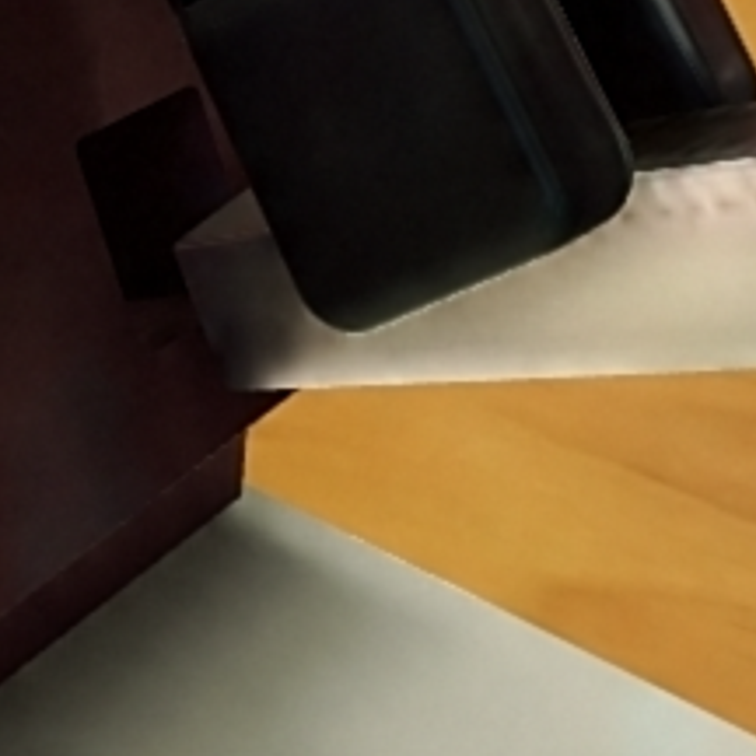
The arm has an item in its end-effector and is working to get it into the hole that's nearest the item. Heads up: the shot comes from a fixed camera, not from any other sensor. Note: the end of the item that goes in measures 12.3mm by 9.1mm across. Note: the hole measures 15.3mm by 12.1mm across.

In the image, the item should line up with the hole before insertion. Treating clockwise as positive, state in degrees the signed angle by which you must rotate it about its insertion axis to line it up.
+5°

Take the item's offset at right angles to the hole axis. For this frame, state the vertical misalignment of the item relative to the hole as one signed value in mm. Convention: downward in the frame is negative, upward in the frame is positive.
-5.2 mm

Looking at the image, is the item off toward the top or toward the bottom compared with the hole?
It's off toward the bottom of the image.

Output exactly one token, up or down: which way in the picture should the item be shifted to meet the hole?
up

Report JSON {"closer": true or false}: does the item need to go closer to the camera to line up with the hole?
{"closer": true}

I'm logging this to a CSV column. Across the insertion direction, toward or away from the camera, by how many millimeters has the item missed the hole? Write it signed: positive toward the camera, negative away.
-4.3

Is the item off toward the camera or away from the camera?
away from the camera

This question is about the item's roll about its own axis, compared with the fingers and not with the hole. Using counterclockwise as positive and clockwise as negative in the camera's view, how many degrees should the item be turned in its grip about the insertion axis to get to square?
-11°
